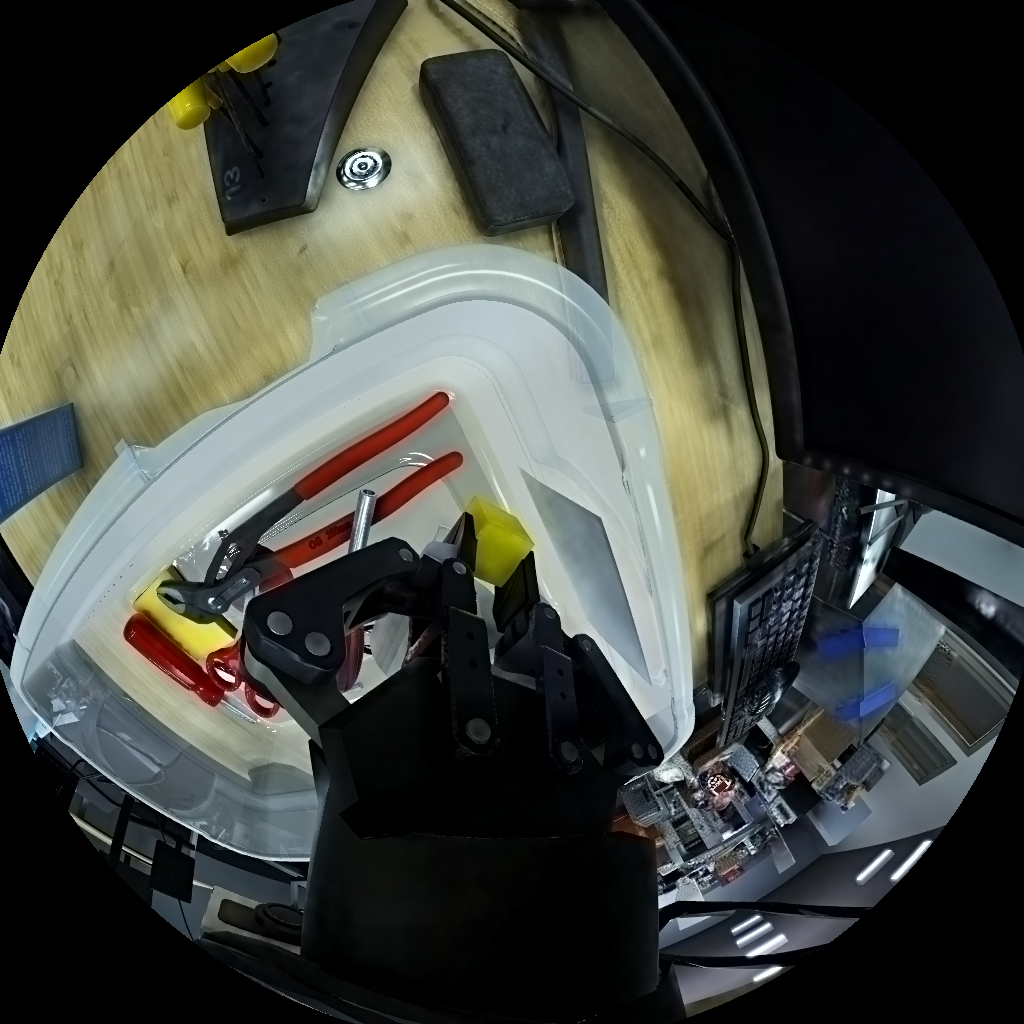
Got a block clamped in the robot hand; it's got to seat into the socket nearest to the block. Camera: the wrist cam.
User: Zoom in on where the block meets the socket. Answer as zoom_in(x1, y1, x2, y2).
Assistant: zoom_in(340, 500, 520, 680)
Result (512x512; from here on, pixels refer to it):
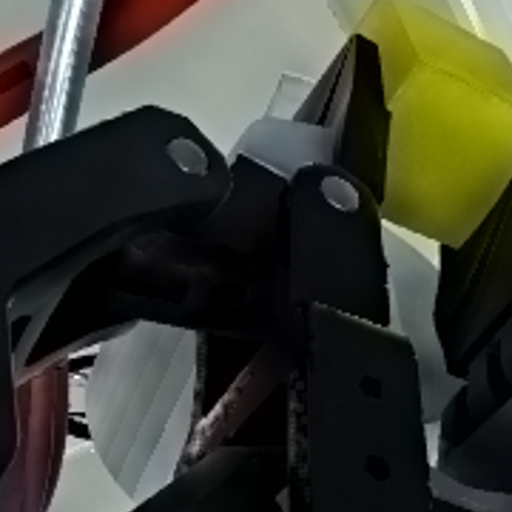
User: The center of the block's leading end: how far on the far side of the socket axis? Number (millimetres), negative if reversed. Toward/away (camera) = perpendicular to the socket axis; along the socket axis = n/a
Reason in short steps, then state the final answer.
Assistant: Leading end at [378, 178], socket at [325, 288]
Gap along the axis ≈ 18.1 mm
Pushed straight in, it lands at [331, 263]
Its miss has a component of 24.0 px away from the camera
Scale that way ≈ 3.18 px/mm
Offset = 24.0 / 3.18 = 7.5 mm
So: 7.5
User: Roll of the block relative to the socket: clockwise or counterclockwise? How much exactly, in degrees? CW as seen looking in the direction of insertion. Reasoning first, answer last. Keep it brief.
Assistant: Across its leading end, its midline runs from [312, 149] to [440, 205]
Matched to the socket, that would run from [311, 144] to [442, 210]
So it's rolled about 7° counterclockwise
So: 7° counterclockwise
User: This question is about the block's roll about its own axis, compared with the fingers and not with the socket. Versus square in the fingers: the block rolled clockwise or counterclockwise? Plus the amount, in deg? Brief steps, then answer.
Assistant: Across its leading end, its midline runs from [312, 149] to [440, 205]
Square in the fingers, that would run from [311, 142] to [442, 212]
So it's rolled about 11° counterclockwise
So: 11° counterclockwise
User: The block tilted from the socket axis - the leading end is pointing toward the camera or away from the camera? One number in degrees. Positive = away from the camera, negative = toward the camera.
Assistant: -3
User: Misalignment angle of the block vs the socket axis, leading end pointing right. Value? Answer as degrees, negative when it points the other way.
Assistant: -6
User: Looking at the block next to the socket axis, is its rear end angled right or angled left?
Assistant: right
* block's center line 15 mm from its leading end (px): [430, 105]
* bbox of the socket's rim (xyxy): [249, 216, 408, 364]
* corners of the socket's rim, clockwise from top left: [250, 216], [389, 264], [408, 364], [249, 315]
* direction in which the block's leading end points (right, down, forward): [-0.57, 0.79, 0.22]
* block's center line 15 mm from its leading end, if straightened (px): [420, 101]
